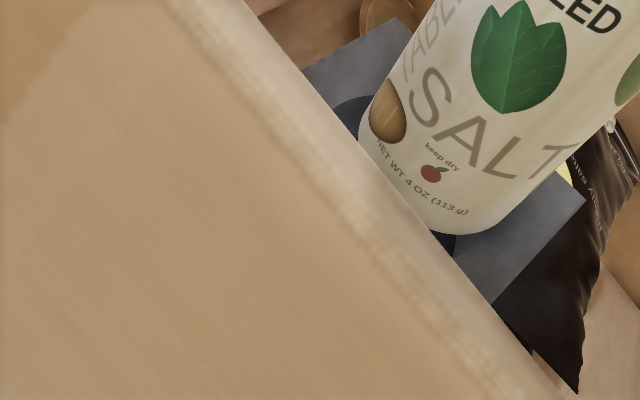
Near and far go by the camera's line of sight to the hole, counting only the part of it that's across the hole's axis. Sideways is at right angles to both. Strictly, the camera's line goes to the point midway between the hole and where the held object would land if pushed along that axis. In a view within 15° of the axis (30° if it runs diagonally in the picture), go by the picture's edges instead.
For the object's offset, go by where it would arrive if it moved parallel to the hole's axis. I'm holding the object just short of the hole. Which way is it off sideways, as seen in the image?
Right.

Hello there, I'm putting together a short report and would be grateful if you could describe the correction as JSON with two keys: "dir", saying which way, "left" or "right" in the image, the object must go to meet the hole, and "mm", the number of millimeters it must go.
{"dir": "left", "mm": 3.7}

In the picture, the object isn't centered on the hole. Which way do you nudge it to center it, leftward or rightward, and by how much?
Leftward, 3.7 mm

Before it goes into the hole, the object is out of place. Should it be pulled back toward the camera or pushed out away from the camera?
Pulled back

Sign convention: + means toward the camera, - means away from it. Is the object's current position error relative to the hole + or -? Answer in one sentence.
The error is -.

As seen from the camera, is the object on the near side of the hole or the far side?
far
